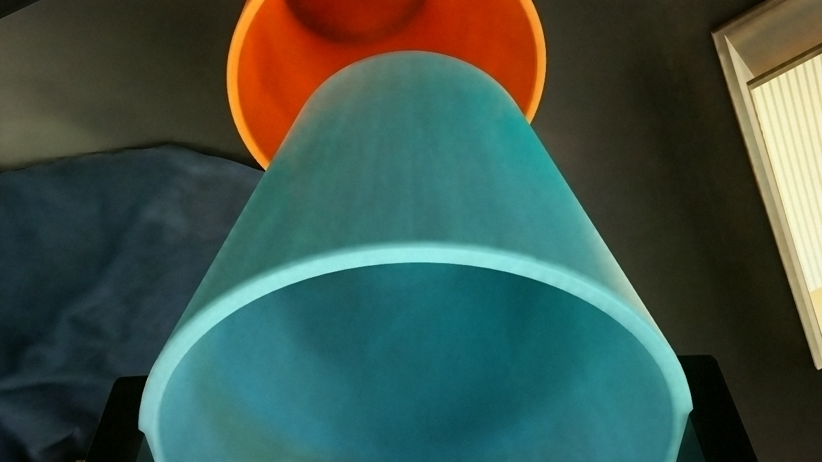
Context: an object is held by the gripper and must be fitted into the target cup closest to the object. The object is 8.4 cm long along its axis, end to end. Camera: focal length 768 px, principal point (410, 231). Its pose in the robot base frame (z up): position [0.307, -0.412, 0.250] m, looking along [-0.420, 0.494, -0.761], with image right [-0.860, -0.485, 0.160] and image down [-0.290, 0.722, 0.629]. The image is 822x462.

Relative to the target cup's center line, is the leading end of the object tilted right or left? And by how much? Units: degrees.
Right, 8 deg
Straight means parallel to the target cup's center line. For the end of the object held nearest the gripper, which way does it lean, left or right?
left
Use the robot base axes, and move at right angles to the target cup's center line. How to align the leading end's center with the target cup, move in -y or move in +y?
-y
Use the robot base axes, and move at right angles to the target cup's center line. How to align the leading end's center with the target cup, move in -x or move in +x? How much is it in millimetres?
+x, 5.0 mm
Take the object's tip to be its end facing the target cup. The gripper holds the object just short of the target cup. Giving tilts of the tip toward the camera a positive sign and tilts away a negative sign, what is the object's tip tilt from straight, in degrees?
-5°
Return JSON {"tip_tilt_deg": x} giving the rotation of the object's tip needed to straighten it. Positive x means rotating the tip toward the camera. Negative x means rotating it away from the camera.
{"tip_tilt_deg": 5}
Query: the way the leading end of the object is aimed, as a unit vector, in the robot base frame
[-0.16, -0.03, -0.99]
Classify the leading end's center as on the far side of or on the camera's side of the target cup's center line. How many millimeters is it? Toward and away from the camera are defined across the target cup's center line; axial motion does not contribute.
Far side, 7.8 mm
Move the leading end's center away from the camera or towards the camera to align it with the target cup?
Towards
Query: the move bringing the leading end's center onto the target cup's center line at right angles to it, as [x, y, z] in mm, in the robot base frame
[5.0, -6.1, 0.0]
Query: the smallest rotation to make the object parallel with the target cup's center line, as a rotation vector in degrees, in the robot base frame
[1, -9, 0]
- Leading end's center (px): (410, 160)
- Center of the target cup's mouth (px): (391, 88)
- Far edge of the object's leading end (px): (435, 252)
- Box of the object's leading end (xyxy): [291, 47, 530, 254]
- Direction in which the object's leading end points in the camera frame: [-0.01, -0.59, 0.81]
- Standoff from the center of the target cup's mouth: 20.6 mm
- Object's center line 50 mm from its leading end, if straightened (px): (454, 313)
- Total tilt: 9 deg
